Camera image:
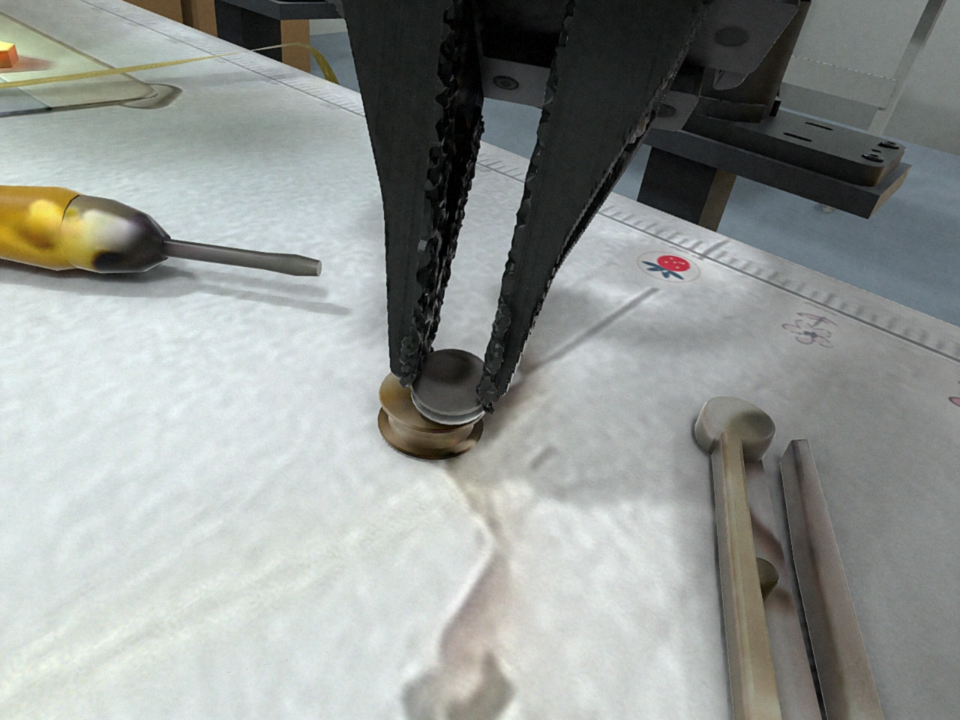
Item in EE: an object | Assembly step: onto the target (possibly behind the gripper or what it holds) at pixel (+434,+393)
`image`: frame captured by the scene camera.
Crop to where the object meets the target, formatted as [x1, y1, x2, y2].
[350, 300, 640, 590]
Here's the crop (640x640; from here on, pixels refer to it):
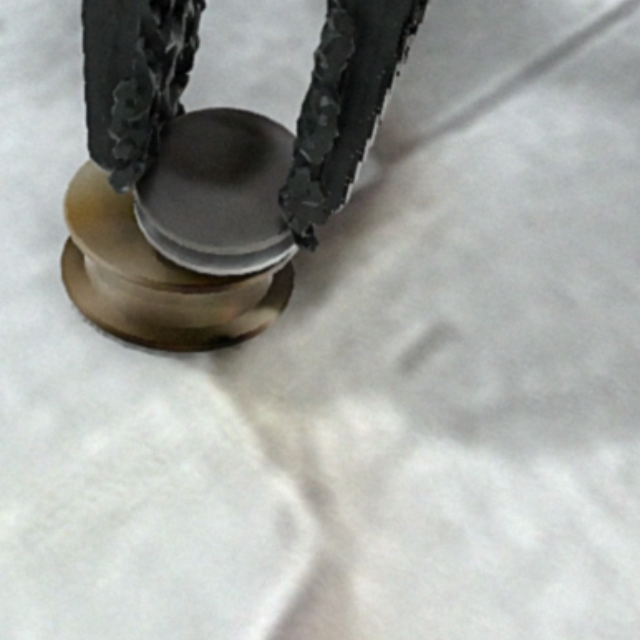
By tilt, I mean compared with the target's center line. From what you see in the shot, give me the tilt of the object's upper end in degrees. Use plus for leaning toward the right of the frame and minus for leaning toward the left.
-2°
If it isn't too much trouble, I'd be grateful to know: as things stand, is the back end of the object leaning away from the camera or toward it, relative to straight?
Toward
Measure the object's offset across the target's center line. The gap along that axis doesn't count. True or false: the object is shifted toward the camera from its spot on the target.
True
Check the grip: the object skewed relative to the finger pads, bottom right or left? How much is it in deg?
0 deg
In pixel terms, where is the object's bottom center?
(223, 202)
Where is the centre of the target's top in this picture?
(185, 205)
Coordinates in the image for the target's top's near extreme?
(174, 286)
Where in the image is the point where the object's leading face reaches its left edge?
(134, 193)
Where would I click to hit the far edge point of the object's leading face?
(230, 134)
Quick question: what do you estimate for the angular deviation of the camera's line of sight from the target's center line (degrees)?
51 deg
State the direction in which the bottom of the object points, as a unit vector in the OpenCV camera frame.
[-0.08, 0.65, 0.76]
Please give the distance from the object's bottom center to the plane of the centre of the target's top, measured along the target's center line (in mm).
4 mm
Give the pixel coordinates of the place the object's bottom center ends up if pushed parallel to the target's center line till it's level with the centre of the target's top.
(219, 231)
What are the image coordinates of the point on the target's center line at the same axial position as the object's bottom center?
(188, 177)
